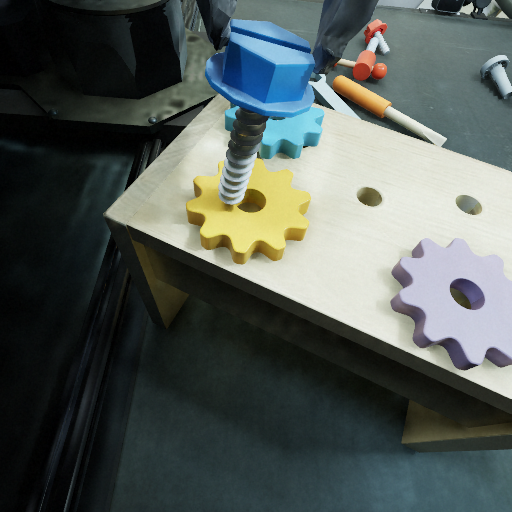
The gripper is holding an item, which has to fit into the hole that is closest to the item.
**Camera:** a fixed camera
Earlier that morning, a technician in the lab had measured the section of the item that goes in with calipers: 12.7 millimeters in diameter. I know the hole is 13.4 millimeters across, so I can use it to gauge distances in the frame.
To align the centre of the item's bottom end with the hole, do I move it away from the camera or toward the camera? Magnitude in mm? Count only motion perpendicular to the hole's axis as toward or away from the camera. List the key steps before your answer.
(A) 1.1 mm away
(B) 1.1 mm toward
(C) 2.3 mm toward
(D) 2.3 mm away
Lower end at [229, 196], hole at [250, 200]
Gap along the axis ≈ 4.1 mm
Pushed straight in, it lands at [229, 202]
Its miss has a component of 4.1 px toward the camera
Scale that way ≈ 1.79 px/mm
Offset = 4.1 / 1.79 = 2.3 mm
So: D
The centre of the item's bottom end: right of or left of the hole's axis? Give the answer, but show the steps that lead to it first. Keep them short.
Lower end at [229, 196], hole at [250, 200]
Gap along the axis ≈ 4.1 mm
Pushed straight in, it lands at [229, 202]
Its miss has a component of 20.4 px left
Scale that way ≈ 2.35 px/mm
Offset = 20.4 / 2.35 = 8.7 mm
So: Left
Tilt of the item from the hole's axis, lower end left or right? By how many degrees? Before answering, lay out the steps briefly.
Lower end at [229, 196]
50 mm back along its center line: [263, 75]
If it were straight, that would be at [232, 77]
The difference has a component of 30.4 px right
At about 3.43 px/mm, that's 30.4 / 3.43 = 8.9 mm
Its back end leans asin(8.9 / 50) = 10° that way, so its lower end points left
So: Left, 10 degrees
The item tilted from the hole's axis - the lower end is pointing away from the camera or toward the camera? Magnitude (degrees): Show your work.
If it were straight, the item would be seen about 42° from end-on
It's seen about 48° from end-on
Its back end leans 48 - 42 = 6° away from the camera, so its lower end points toward the camera
So: Toward, 6 degrees
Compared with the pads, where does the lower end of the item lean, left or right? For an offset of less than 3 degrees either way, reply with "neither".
neither
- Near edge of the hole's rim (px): [249, 212]
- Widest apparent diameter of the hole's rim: 31 px
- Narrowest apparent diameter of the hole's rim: 24 px
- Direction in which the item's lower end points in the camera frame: [-0.26, 0.58, 0.77]
